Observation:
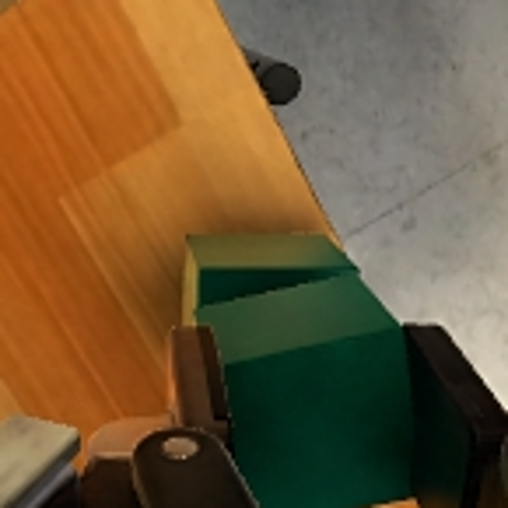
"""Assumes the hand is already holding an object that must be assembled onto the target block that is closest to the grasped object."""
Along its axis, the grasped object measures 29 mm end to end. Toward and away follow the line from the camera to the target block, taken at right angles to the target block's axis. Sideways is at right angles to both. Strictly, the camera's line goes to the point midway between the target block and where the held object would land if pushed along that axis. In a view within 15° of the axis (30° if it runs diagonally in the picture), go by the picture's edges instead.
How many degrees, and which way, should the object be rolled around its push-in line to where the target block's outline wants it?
13° clockwise.
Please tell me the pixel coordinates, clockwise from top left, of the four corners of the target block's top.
x=197, y=267, x=361, y=267, x=346, y=420, x=191, y=421
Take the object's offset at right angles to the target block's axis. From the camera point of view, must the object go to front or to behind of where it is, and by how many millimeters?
To front, 2 mm
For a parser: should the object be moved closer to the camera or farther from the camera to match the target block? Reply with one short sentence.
It should be moved closer to the camera.
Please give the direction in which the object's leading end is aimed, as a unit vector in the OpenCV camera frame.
[0.00, -0.39, 0.92]
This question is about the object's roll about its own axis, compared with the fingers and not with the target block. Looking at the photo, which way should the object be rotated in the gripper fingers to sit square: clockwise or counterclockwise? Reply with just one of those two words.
clockwise
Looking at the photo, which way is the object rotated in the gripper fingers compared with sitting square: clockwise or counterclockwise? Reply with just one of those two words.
counterclockwise
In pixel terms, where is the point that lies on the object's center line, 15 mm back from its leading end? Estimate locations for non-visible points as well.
x=302, y=399
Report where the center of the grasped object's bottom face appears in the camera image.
x=286, y=366
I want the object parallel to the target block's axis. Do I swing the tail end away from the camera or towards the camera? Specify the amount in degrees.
1° towards
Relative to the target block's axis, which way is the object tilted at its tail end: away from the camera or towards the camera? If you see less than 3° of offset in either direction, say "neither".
neither
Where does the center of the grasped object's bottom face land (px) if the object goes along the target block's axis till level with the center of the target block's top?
x=280, y=353
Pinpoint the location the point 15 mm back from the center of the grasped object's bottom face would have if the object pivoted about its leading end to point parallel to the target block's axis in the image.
x=302, y=397
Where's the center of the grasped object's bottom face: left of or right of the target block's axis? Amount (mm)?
0 mm
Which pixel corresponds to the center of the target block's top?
x=274, y=346
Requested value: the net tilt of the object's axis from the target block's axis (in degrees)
1
